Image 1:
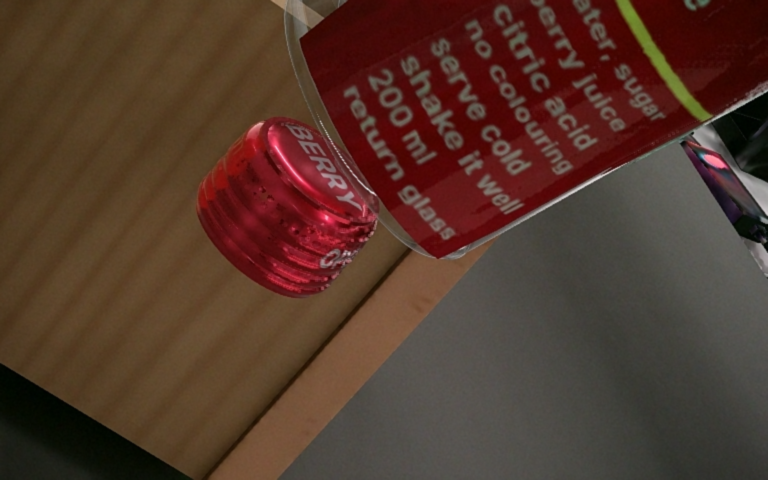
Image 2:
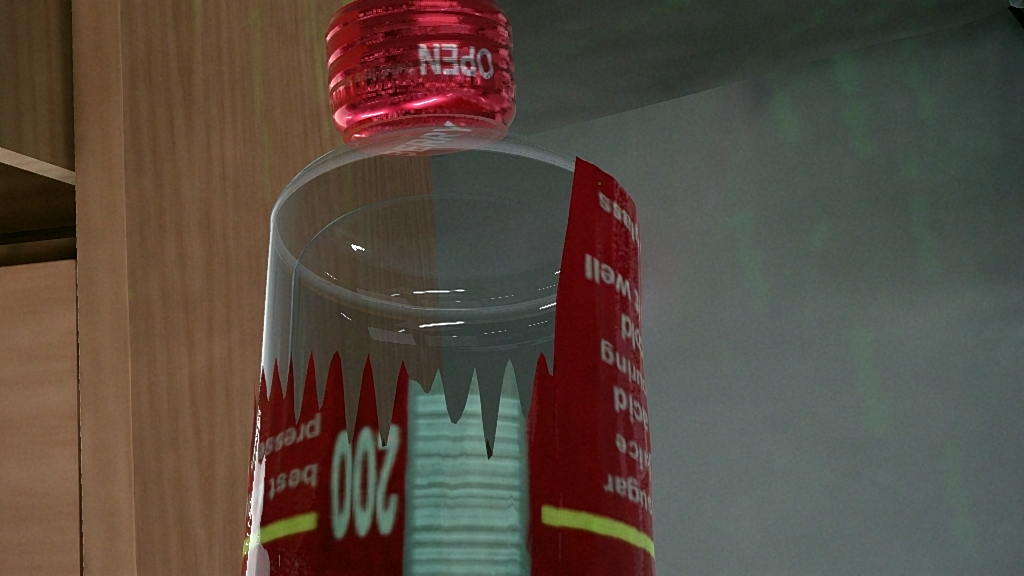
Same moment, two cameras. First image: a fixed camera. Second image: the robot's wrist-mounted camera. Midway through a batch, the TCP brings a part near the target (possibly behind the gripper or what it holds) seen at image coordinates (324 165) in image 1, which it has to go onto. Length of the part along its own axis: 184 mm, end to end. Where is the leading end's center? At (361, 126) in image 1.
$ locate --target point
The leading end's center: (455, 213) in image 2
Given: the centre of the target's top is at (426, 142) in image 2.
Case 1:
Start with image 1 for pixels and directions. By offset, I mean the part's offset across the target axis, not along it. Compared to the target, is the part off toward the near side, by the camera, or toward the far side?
Toward the near side, 4 mm.
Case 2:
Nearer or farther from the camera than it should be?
nearer
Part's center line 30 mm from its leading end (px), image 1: (517, 40)
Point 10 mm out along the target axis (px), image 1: (360, 124)
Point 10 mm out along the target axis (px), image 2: (430, 207)
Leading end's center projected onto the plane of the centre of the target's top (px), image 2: (450, 140)
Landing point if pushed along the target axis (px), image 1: (320, 173)
